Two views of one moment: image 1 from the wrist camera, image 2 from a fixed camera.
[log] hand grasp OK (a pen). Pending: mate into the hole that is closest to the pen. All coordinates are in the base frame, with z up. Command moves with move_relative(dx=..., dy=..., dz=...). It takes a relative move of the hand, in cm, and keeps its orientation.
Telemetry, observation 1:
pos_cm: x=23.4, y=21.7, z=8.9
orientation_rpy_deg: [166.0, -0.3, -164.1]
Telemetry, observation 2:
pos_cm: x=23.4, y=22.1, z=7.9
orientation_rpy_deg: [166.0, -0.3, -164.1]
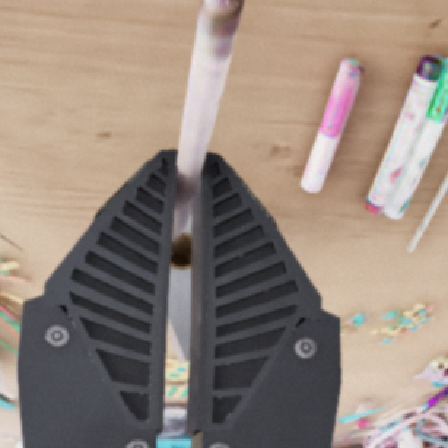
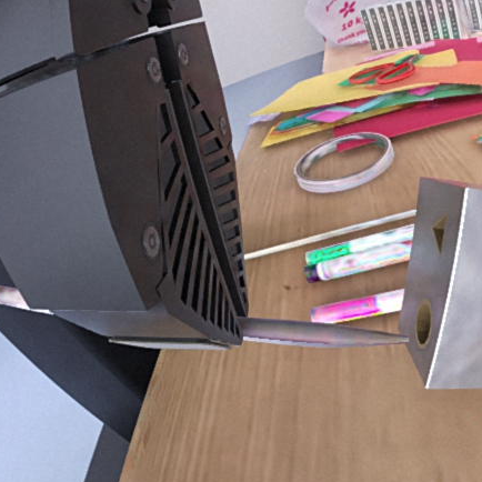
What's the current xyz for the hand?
x=23.4, y=22.1, z=7.9
